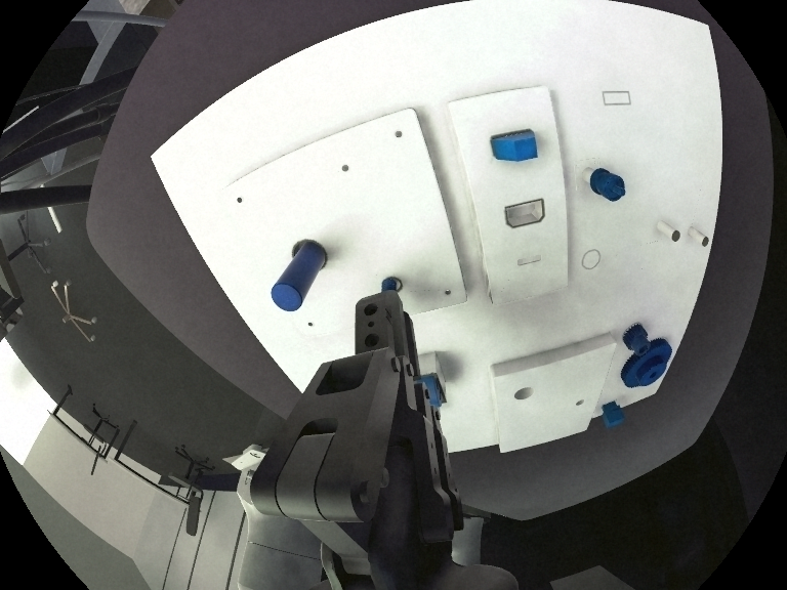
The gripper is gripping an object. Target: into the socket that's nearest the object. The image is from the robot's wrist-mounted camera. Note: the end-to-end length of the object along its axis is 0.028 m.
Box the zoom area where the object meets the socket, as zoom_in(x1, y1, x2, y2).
zoom_in(340, 220, 450, 330)
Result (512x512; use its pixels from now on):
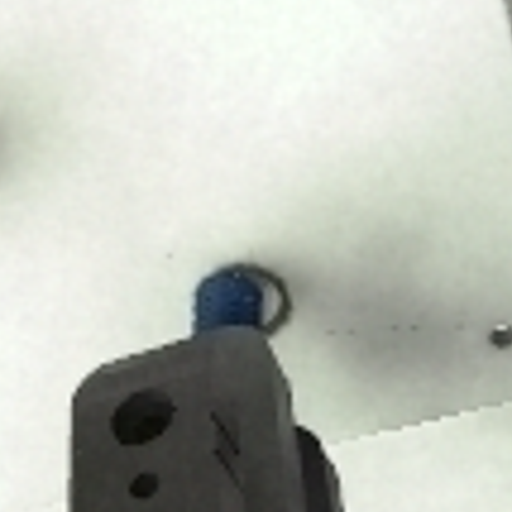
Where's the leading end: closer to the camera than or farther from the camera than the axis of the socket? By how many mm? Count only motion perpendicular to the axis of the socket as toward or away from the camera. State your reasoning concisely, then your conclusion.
Leading end at [229, 292], socket at [242, 305]
Gap along the axis ≈ 2.3 mm
Pushed straight in, it lands at [231, 282]
Its miss has a component of 22.3 px closer to the camera
Scale that way ≈ 6.97 px/mm
Offset = 22.3 / 6.97 = 3.2 mm
Answer: 3.2 mm closer
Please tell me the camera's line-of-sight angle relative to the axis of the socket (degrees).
34
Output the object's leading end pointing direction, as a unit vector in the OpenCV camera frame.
[0.06, -0.77, 0.64]
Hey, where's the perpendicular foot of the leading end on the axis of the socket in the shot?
[241, 316]
